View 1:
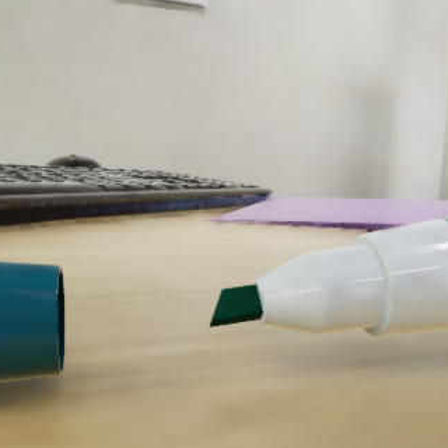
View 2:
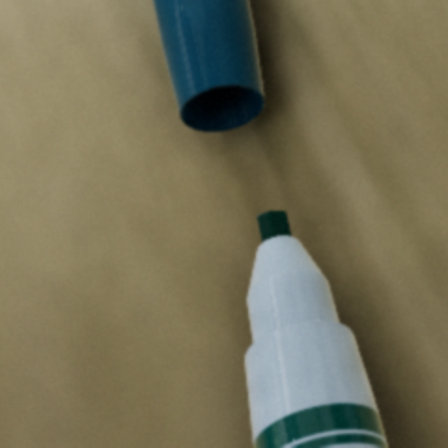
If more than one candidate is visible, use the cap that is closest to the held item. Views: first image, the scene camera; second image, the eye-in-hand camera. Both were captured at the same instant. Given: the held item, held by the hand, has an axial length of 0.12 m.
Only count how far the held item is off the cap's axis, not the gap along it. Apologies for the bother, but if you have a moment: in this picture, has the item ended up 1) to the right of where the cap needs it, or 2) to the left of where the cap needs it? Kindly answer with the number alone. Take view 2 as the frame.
1
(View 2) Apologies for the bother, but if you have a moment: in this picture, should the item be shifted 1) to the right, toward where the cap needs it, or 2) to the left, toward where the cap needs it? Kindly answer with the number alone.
2
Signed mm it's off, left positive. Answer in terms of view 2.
-4 mm
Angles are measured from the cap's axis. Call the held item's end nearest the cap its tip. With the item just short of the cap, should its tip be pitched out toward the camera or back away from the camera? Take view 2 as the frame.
Out toward the camera
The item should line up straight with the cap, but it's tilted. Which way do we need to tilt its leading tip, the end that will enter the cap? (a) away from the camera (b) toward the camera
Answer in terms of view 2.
b
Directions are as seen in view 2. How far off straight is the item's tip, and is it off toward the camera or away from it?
7°, away from the camera
